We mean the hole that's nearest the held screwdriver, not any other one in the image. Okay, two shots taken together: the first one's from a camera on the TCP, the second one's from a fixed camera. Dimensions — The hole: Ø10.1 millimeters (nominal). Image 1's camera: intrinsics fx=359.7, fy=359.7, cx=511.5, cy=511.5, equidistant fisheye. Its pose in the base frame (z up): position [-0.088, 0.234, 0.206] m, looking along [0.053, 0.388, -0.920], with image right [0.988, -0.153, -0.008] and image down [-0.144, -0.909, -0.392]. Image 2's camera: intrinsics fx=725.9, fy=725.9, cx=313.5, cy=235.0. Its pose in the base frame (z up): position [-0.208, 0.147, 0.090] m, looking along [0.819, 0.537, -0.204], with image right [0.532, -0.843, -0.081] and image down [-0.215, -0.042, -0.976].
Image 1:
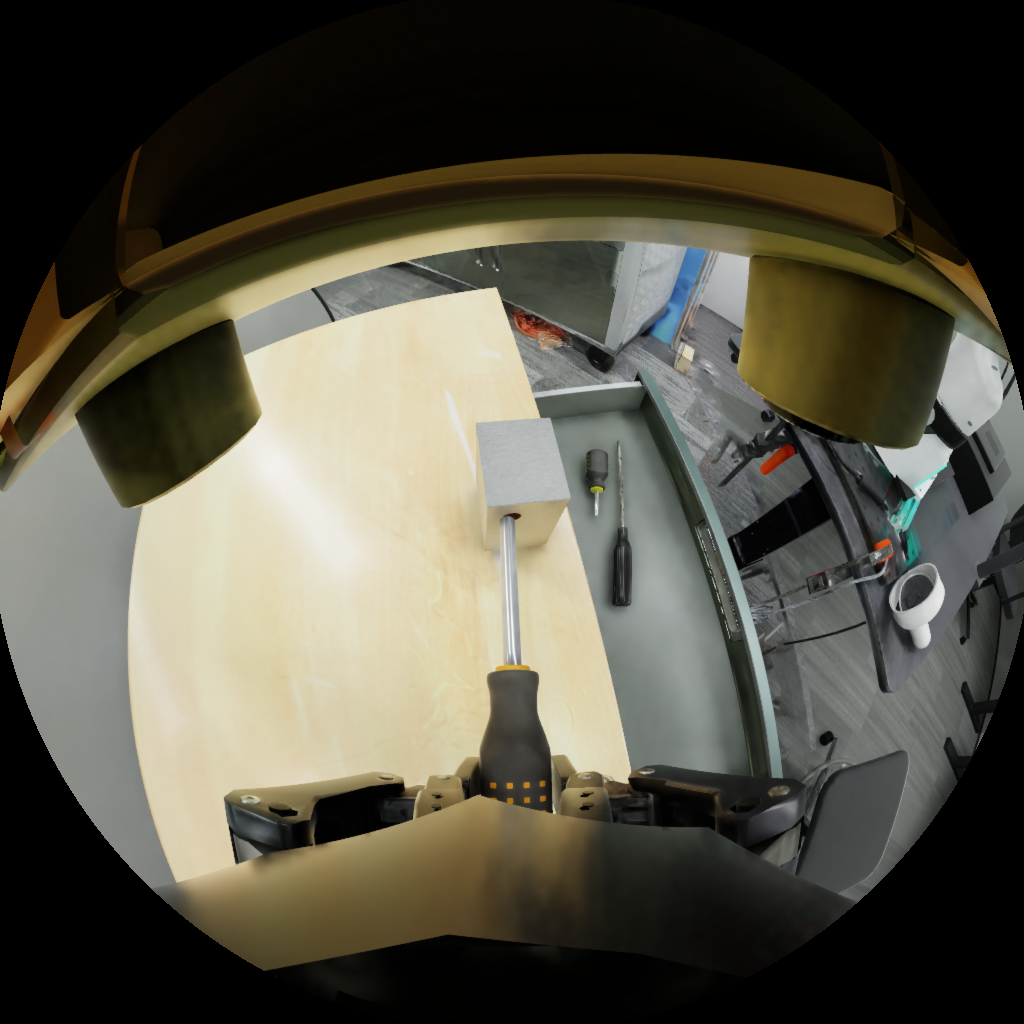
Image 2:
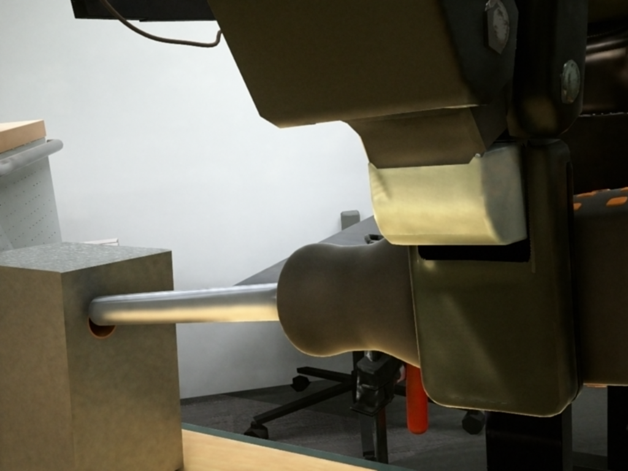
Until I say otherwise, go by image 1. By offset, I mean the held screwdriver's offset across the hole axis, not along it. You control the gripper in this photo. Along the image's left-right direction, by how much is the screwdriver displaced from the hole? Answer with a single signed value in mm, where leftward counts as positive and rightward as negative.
+2.5 mm
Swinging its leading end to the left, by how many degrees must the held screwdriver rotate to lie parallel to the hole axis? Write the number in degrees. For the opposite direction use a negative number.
+6.2
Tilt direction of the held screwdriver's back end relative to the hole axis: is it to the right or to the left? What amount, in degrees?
6.2° left
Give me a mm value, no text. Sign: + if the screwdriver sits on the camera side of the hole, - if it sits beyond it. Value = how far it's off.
3.5
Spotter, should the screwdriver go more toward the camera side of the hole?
No
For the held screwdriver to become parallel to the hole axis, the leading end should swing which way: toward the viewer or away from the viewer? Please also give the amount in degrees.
10.2° toward
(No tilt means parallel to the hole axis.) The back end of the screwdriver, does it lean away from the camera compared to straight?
No
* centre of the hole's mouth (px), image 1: (511, 517)
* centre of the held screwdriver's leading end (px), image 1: (507, 519)
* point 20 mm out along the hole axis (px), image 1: (517, 553)
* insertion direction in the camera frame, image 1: [-0.15, -0.91, 0.39]
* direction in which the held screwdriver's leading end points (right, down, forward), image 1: [-0.03, -0.84, 0.54]
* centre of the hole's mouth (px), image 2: (103, 318)
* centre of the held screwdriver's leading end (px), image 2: (100, 310)
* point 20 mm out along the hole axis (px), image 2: (155, 326)
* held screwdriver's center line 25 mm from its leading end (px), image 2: (155, 307)
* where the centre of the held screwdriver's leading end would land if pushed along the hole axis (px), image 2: (94, 310)
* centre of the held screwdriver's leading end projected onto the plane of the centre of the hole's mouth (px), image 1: (506, 515)
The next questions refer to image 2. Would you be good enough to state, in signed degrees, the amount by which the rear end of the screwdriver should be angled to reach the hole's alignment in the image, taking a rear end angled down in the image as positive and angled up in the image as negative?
+6.2°
